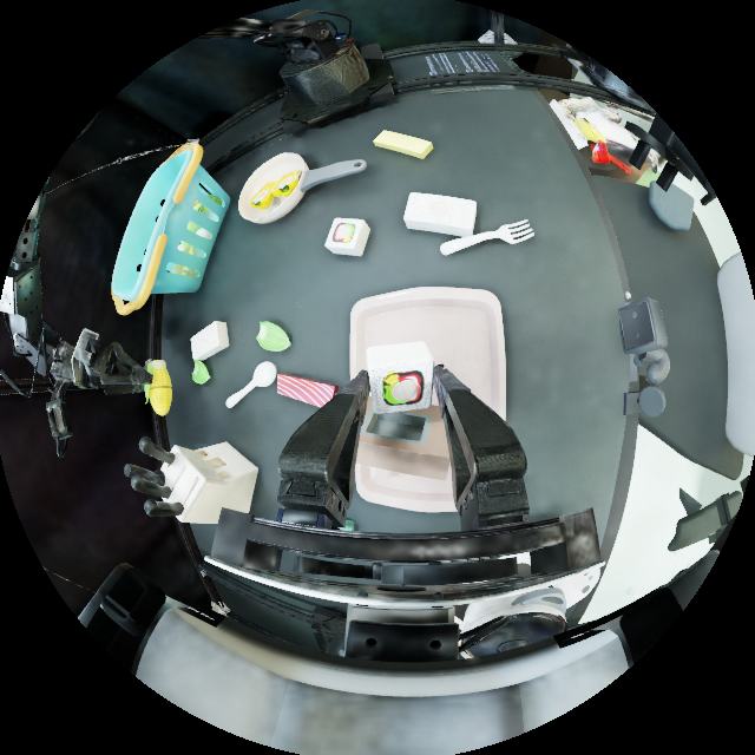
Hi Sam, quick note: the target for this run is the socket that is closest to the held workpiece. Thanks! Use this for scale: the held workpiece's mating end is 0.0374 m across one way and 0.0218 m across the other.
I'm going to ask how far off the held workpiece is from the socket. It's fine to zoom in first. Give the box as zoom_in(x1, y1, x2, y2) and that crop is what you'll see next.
zoom_in(300, 300, 470, 470)
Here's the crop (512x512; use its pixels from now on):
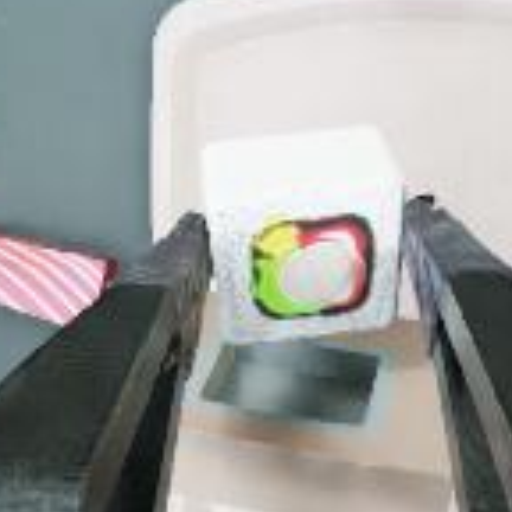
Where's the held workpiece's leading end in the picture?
x=304, y=309
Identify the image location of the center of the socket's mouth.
x=291, y=377
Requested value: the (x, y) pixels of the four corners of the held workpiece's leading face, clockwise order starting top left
x=218, y=288, x=373, y=270, x=395, y=330, x=226, y=351
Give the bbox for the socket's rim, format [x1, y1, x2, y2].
[197, 331, 381, 428]
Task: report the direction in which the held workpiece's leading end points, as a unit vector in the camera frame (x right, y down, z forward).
[0.07, 0.81, 0.58]
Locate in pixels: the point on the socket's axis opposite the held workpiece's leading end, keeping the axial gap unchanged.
x=288, y=305
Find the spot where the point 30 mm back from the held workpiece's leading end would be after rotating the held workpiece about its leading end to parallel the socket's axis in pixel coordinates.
x=300, y=194
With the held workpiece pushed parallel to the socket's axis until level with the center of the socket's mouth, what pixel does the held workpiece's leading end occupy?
x=306, y=381
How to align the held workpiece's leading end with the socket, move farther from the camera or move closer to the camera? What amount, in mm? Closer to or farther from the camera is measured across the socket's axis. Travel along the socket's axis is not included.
Farther, 2 mm
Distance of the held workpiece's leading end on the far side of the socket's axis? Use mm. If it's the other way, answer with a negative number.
-2
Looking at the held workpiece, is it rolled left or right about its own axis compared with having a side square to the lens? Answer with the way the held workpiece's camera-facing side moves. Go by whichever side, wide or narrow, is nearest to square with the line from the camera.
Right
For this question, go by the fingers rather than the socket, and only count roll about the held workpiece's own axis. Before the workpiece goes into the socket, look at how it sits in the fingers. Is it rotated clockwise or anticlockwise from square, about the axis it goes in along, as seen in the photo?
It's rotated anticlockwise from square.
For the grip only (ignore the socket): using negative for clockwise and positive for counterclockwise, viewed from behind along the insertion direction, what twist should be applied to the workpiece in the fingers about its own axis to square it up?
-10°
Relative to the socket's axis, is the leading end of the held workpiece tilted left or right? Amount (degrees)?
0°
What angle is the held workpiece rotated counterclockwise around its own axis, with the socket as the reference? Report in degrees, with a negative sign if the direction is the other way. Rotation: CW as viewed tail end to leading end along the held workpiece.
23
